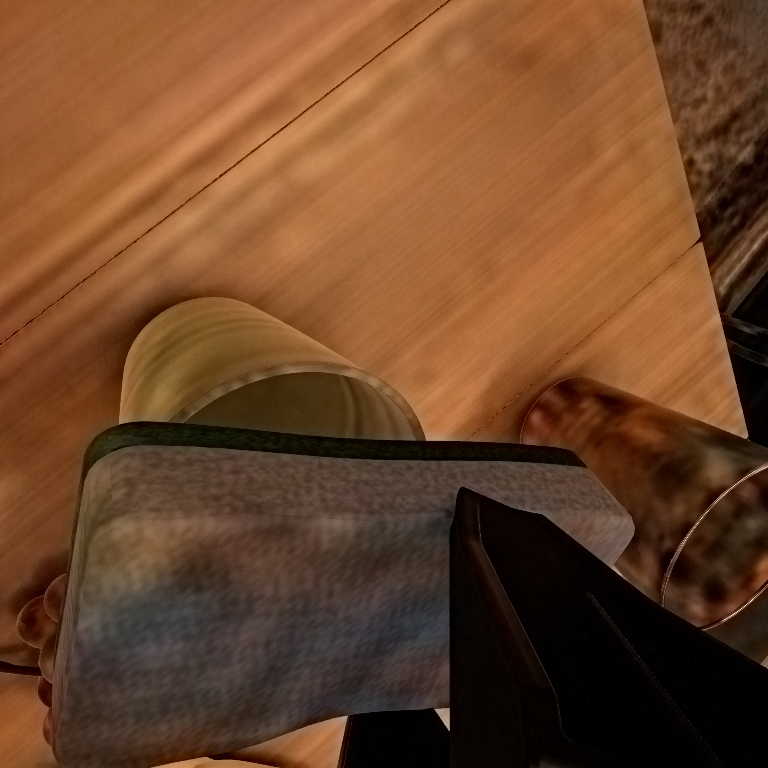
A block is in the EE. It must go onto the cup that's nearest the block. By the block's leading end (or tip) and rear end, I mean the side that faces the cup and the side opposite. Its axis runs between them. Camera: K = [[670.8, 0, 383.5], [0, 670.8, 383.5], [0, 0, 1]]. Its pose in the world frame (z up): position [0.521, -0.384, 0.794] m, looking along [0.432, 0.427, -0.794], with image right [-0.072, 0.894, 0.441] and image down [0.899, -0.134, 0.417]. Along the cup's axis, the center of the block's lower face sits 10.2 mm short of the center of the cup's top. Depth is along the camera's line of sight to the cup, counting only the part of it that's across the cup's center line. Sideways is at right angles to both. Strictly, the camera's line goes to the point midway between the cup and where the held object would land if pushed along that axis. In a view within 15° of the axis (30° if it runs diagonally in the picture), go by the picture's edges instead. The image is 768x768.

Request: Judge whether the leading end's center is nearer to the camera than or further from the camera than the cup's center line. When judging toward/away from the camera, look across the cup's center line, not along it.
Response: further
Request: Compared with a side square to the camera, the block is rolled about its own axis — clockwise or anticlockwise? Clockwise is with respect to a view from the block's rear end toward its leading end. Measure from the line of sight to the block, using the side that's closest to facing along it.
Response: clockwise
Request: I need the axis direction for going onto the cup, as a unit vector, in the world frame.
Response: [0.00, 0.00, -1.00]
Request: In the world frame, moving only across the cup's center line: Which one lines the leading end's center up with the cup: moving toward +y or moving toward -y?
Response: -y
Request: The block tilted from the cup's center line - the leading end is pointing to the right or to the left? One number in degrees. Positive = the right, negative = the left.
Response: 8
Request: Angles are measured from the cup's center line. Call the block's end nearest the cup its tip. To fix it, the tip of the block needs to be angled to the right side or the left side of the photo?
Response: It needs to be angled to the left side.
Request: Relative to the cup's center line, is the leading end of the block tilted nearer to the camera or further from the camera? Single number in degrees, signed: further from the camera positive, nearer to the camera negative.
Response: -6
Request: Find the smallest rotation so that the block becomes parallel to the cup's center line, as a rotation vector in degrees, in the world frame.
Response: [-5, -9, 0]
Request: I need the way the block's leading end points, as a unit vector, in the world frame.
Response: [-0.16, 0.08, -0.98]
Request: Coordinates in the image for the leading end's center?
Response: [338, 550]
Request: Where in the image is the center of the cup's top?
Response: [288, 513]
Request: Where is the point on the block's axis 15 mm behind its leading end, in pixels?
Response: [358, 602]
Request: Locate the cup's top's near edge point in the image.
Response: [212, 389]
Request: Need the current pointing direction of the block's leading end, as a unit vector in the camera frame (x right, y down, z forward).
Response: [-0.35, -0.56, 0.75]
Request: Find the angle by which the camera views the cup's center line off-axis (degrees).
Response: 41
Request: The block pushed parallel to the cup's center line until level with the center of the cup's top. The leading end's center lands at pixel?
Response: [321, 524]
